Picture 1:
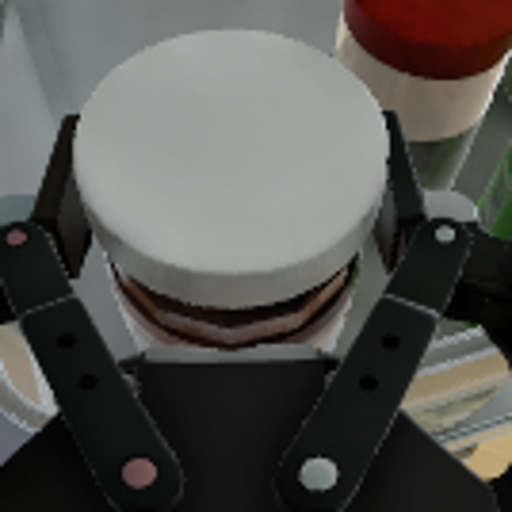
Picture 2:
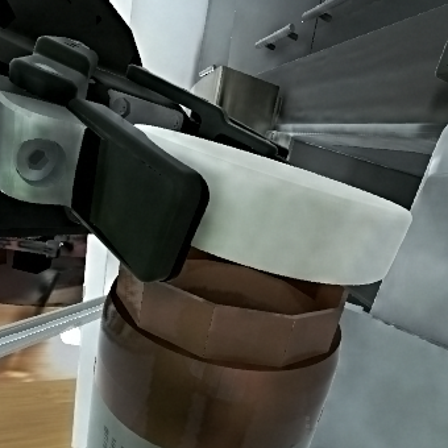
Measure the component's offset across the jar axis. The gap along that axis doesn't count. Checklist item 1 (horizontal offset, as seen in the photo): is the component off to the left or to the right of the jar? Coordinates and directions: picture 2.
Right
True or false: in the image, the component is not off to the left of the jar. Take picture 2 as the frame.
True
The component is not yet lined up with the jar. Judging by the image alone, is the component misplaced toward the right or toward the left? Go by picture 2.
Toward the right
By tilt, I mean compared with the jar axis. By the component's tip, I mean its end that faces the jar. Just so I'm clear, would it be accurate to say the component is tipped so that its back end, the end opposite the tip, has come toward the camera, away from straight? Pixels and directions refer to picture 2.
Yes
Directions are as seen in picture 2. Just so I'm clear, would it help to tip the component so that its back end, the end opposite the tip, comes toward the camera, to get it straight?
No
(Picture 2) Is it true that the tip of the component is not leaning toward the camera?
Yes
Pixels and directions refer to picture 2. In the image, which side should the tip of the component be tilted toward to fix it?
Right
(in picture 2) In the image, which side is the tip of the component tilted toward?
Left
